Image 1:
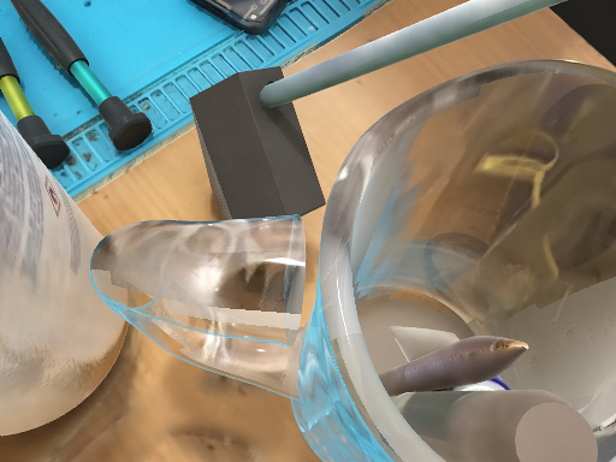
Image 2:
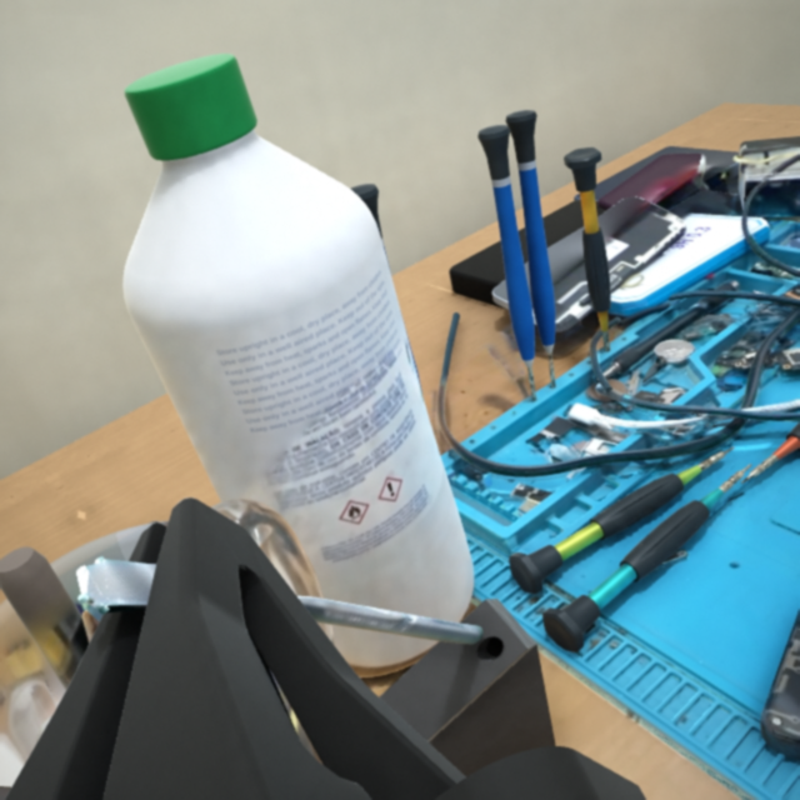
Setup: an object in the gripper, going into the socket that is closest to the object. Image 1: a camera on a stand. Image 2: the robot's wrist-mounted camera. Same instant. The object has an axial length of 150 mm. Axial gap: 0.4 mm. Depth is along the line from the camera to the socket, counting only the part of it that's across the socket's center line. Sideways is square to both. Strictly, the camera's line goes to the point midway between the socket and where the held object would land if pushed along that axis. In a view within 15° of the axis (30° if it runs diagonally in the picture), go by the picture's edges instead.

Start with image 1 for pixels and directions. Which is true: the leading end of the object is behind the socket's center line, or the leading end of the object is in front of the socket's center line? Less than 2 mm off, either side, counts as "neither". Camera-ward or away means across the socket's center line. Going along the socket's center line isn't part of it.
In front
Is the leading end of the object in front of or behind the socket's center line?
In front
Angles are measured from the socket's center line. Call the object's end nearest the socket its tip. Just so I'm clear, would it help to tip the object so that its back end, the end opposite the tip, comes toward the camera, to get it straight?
No
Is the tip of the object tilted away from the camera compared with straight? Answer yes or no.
yes
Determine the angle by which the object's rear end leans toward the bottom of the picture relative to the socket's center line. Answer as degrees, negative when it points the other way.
1.3
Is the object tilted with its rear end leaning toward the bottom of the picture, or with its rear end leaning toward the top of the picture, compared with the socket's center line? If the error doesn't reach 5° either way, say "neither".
neither
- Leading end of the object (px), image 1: (264, 98)
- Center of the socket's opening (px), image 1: (274, 94)
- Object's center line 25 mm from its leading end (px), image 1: (321, 74)
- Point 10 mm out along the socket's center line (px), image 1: (299, 83)
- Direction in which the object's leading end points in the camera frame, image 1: [-0.63, 0.04, 0.78]
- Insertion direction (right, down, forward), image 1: [-0.73, 0.15, 0.67]
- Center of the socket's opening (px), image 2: (490, 648)
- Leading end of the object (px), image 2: (476, 635)
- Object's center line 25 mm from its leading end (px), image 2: (444, 629)
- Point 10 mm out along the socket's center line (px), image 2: (484, 651)
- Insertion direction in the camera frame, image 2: [0.26, 0.22, 0.94]
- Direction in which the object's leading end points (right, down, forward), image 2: [0.40, 0.31, 0.86]
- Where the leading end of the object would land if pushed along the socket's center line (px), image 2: (476, 635)
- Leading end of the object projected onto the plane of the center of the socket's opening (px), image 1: (263, 99)
